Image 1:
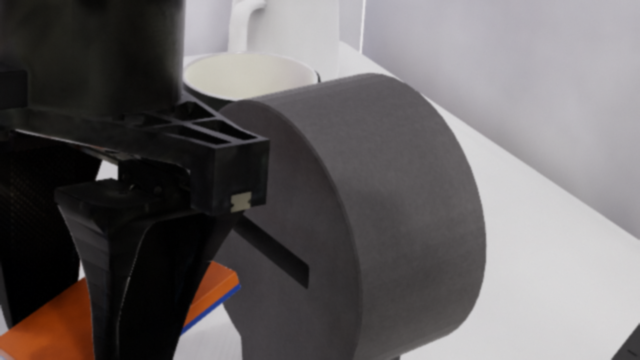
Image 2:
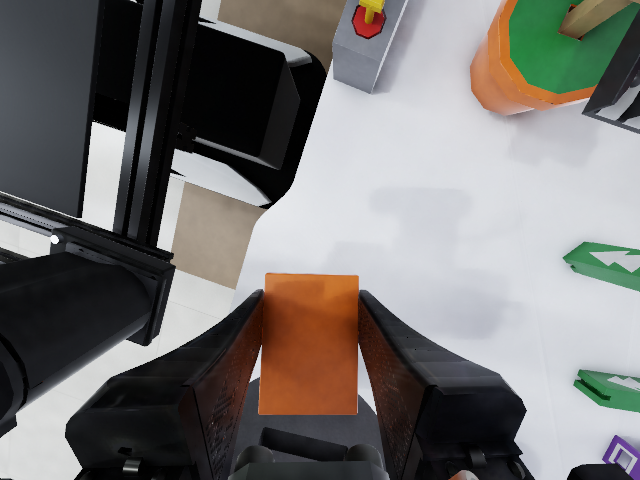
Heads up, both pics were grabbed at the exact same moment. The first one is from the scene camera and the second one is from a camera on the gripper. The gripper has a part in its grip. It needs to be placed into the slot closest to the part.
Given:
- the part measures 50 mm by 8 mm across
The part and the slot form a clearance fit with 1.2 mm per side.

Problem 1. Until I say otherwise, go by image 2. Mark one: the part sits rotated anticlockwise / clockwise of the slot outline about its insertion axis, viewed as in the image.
anticlockwise
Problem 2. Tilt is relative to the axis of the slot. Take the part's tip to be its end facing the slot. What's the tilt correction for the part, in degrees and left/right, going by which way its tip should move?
11.0° left
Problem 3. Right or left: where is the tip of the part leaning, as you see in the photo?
right
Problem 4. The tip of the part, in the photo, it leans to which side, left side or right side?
right
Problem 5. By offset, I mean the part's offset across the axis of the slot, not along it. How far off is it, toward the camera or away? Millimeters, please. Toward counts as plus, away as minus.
+7.4 mm
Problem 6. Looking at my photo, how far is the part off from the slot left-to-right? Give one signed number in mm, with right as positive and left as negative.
-1.9 mm
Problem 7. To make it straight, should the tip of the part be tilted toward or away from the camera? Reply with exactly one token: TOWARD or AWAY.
AWAY
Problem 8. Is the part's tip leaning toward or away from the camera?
It's leaning toward the camera.
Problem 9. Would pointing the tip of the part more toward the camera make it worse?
Yes
